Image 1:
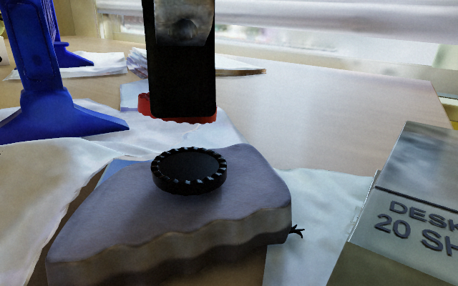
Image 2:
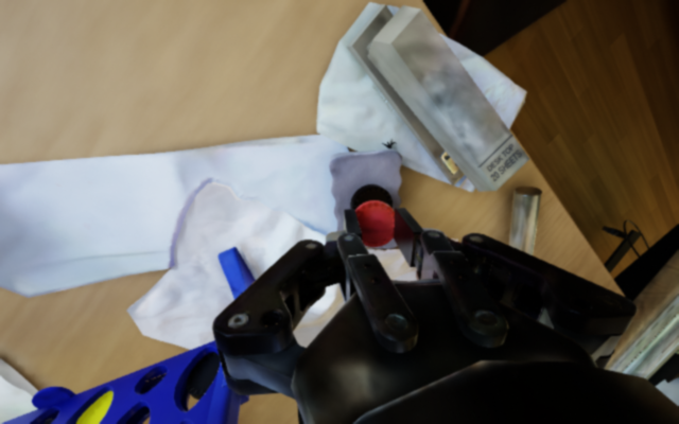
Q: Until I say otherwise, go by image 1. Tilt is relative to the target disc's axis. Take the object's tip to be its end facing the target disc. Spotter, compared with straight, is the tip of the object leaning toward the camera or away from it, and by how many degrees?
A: Toward the camera, 9°
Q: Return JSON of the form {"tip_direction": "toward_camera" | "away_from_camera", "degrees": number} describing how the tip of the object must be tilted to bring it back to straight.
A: {"tip_direction": "away_from_camera", "degrees": 9}
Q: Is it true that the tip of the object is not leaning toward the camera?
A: No
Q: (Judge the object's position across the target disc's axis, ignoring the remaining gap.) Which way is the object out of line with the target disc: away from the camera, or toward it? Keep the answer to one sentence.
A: It is out of line away from the camera.
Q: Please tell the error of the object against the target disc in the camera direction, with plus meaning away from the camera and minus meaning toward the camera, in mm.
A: +5 mm
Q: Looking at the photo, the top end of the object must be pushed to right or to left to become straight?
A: left
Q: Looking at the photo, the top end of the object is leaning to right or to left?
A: right
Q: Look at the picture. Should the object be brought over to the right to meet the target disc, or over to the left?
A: right
